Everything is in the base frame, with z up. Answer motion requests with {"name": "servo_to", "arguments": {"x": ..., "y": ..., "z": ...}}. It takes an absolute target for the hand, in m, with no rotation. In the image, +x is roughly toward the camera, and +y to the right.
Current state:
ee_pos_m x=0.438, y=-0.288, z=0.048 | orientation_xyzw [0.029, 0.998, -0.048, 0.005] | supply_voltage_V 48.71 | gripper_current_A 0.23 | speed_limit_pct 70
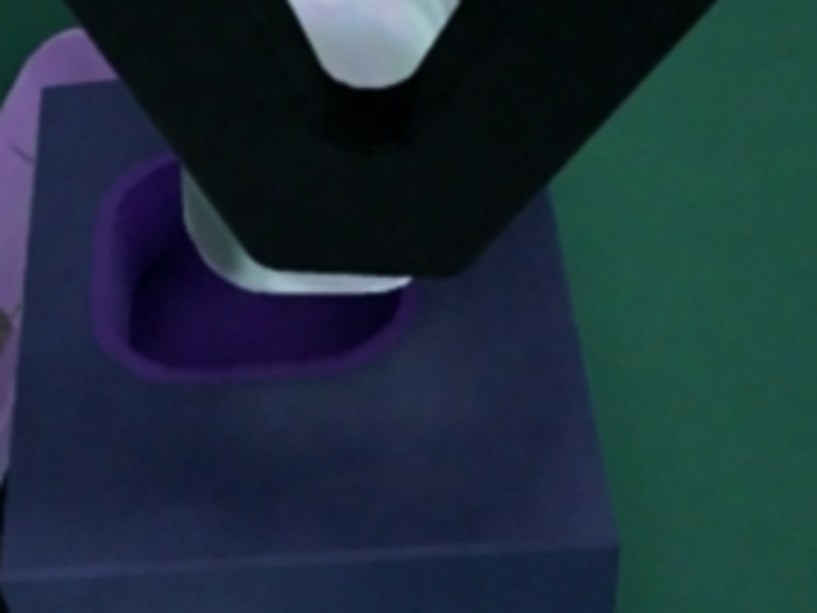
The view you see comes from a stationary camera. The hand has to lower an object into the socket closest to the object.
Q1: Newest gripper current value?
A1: 0.23 A
